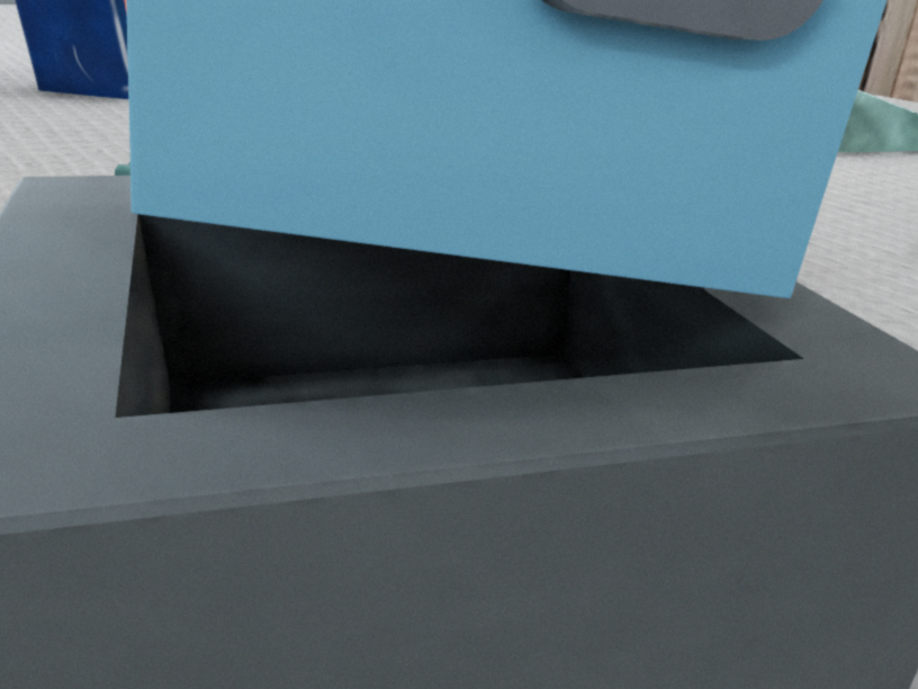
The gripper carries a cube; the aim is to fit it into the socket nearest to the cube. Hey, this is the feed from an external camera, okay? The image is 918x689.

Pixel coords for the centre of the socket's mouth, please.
(421, 273)
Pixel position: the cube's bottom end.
(427, 206)
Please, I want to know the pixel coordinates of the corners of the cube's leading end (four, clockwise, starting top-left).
(149, 135), (569, 203), (794, 299), (130, 213)
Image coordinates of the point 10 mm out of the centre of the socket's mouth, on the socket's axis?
(420, 166)
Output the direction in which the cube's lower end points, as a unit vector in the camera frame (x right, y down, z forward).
[-0.18, 0.88, 0.45]
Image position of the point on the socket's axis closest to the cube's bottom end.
(420, 207)
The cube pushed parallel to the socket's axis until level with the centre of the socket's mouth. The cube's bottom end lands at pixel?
(427, 272)
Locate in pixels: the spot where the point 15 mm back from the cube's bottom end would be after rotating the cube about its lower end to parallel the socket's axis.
(427, 24)
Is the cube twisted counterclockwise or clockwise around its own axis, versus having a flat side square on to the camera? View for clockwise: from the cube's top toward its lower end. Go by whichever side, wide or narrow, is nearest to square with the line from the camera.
Counterclockwise
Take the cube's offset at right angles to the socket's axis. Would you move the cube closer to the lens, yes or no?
Yes
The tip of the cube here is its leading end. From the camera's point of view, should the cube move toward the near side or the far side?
Toward the near side.
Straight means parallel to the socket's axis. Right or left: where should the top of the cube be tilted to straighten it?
left
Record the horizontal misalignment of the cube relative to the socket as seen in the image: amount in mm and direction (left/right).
0.6 mm right
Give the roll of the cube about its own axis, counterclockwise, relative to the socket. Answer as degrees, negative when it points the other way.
0
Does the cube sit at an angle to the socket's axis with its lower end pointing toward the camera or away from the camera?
Toward
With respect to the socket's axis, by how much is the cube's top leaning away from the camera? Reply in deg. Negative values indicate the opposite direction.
+7
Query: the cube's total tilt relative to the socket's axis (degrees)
10 deg
